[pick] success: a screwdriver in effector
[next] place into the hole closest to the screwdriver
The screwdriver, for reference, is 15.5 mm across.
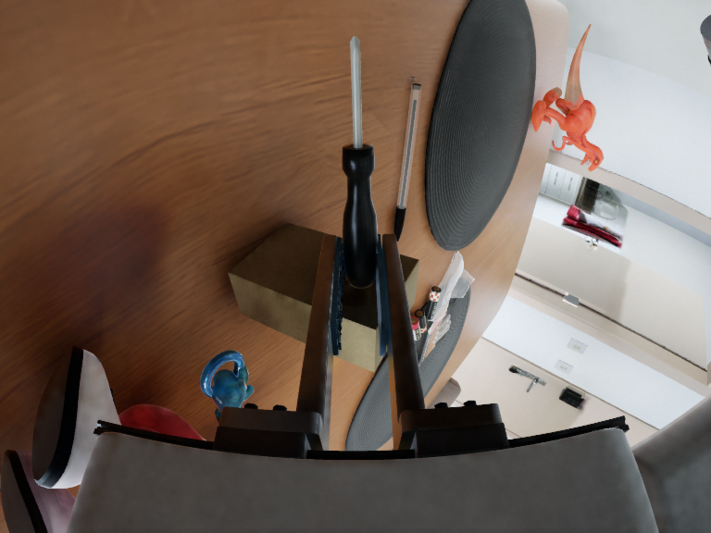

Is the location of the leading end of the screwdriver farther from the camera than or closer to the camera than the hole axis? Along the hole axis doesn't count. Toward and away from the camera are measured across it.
Farther

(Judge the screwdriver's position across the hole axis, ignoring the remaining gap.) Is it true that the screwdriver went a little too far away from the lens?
Yes

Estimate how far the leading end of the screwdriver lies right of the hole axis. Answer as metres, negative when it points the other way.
0.004

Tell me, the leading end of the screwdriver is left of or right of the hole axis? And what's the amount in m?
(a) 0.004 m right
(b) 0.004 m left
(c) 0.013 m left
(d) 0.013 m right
a

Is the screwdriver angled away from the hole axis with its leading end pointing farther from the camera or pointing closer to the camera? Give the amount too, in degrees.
Closer, 3 deg

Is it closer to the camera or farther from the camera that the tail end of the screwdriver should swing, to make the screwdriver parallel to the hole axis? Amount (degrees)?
Closer, 3 deg
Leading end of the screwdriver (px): (361, 282)
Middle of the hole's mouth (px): (352, 294)
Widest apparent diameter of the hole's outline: 33 px
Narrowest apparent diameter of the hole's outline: 23 px
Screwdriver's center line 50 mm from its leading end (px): (358, 184)
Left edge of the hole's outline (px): (336, 295)
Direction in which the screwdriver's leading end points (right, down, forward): [0.03, 0.81, 0.59]
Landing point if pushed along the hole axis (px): (361, 291)
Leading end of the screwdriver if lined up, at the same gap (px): (352, 285)
